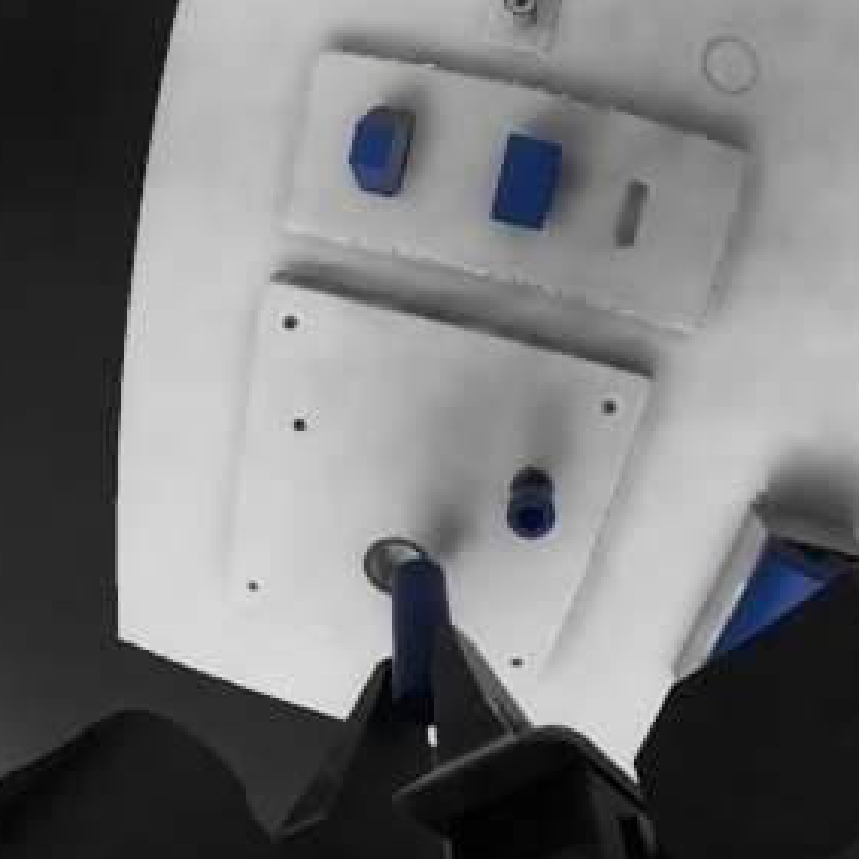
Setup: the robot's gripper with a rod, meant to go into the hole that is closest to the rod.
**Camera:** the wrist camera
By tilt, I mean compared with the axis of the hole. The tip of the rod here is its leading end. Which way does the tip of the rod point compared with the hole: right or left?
Left
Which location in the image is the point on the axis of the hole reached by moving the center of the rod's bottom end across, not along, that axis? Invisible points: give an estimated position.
[391, 585]
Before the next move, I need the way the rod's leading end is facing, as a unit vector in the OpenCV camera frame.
[-0.05, -0.43, 0.90]
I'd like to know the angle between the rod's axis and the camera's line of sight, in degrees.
40 deg
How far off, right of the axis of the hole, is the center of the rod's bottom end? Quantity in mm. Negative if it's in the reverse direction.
6.7
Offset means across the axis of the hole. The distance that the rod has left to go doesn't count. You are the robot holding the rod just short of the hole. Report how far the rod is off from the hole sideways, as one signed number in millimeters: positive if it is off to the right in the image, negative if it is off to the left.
+6.7 mm
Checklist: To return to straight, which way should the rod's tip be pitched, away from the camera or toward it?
The tip should be pitched 4° away from the camera.
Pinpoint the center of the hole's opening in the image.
[397, 568]
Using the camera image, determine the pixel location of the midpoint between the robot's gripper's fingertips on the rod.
[423, 656]
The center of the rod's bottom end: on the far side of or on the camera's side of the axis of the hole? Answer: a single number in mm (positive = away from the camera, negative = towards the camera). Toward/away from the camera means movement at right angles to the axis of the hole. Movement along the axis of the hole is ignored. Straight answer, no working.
-5.4
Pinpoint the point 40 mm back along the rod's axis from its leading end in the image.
[426, 680]
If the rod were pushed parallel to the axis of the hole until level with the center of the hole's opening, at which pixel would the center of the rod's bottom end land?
[423, 561]
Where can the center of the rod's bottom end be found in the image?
[418, 578]
